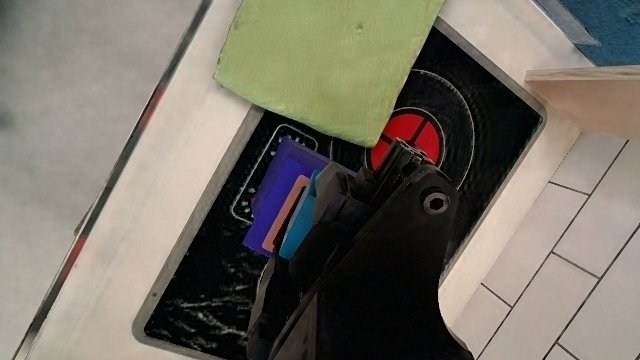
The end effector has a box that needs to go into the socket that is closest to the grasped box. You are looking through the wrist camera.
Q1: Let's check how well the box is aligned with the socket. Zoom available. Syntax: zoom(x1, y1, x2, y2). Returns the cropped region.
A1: zoom(240, 90, 460, 310)
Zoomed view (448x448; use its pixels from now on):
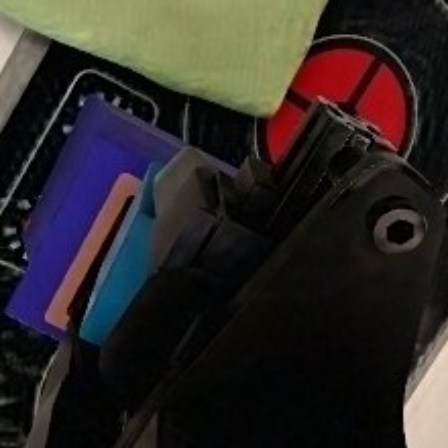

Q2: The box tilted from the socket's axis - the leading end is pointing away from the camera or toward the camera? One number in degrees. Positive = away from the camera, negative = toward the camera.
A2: -5.6

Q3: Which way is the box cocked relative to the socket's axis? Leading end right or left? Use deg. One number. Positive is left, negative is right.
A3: -1.3

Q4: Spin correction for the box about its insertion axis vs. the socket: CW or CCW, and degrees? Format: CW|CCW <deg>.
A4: CW 3.3

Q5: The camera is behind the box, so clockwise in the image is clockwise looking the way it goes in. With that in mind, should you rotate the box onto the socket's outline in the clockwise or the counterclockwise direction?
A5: Rotate it in the clockwise direction.

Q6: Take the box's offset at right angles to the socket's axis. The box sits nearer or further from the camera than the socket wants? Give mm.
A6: Nearer, 13.2 mm.

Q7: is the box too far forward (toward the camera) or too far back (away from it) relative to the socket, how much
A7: too far forward, 13.2 mm

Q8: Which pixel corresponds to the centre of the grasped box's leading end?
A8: (187, 244)

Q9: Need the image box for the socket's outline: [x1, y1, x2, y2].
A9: [64, 193, 262, 377]

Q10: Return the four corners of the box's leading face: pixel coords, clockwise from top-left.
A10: (152, 158), (280, 215), (219, 323), (98, 270)

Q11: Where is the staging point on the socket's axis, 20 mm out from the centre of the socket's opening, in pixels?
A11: (157, 327)

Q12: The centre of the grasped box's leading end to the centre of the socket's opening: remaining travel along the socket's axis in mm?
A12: 4.9 mm

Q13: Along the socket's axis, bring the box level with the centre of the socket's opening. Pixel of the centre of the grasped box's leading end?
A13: (187, 236)
